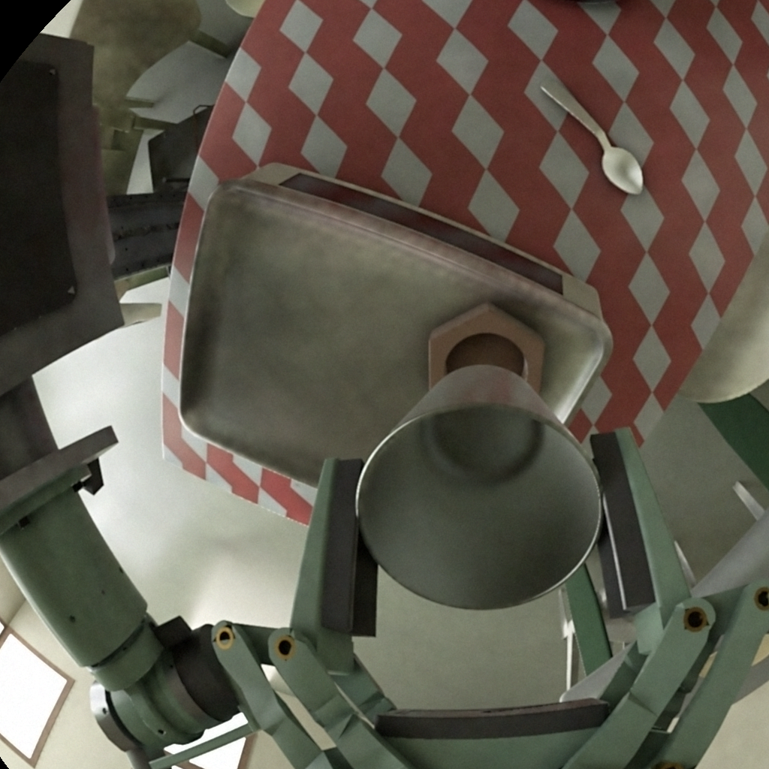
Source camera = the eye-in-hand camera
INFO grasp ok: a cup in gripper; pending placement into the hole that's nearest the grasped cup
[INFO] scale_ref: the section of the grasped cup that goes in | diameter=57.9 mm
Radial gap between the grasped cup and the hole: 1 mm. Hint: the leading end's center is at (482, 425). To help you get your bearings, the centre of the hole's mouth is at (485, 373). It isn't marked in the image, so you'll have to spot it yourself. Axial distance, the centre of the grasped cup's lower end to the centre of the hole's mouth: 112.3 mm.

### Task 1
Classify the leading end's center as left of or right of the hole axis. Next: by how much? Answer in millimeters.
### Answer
3.2 mm left

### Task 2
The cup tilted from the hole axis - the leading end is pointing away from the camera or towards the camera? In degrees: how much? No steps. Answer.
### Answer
9° away

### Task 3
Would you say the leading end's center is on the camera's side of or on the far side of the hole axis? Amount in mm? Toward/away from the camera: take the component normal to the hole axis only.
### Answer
20.4 mm to the camera's side

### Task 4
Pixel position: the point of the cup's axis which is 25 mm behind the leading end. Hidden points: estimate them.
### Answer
(481, 448)

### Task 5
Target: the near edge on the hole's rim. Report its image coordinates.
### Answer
(483, 332)

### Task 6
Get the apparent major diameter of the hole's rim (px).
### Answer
84

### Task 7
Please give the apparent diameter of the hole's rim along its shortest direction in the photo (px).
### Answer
78

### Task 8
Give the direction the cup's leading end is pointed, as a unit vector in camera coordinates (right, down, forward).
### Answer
[0.03, -0.34, 0.94]

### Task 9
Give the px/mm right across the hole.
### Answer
1.4

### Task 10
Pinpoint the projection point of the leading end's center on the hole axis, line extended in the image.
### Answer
(491, 463)

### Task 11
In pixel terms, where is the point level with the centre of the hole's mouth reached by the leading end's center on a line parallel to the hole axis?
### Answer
(479, 346)

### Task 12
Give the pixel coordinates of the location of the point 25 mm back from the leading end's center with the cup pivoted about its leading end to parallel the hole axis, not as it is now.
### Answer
(483, 457)
